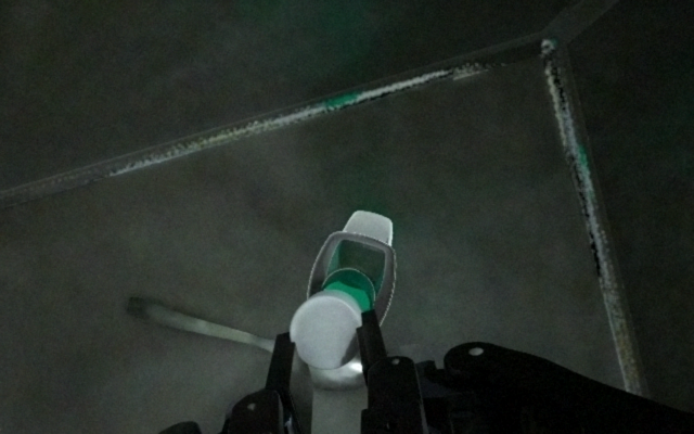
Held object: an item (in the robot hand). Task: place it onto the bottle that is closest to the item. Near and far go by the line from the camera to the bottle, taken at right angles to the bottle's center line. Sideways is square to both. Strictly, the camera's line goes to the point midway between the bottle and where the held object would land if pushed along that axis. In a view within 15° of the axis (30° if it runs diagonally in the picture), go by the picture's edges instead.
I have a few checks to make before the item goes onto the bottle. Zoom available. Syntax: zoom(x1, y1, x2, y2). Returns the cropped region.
zoom(280, 250, 440, 410)
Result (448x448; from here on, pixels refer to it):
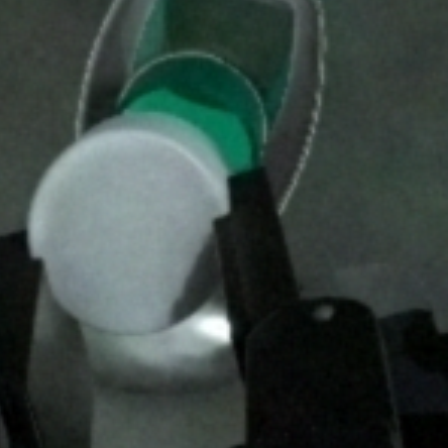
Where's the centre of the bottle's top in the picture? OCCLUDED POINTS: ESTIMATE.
[179, 158]
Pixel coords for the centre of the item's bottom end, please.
[145, 205]
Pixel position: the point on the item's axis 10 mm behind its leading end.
[136, 220]
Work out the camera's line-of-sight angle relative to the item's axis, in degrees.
11.3
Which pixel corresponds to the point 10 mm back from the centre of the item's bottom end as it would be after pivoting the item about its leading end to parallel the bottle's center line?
[135, 231]
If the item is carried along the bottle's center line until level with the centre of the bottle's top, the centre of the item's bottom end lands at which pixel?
[149, 196]
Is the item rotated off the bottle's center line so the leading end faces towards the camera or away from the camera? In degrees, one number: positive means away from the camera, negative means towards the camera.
7.4
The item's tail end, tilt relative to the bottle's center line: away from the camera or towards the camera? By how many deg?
7.4° towards
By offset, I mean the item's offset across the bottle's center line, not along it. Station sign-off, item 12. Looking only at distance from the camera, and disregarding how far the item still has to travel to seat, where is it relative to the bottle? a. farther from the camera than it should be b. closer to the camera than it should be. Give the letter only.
a
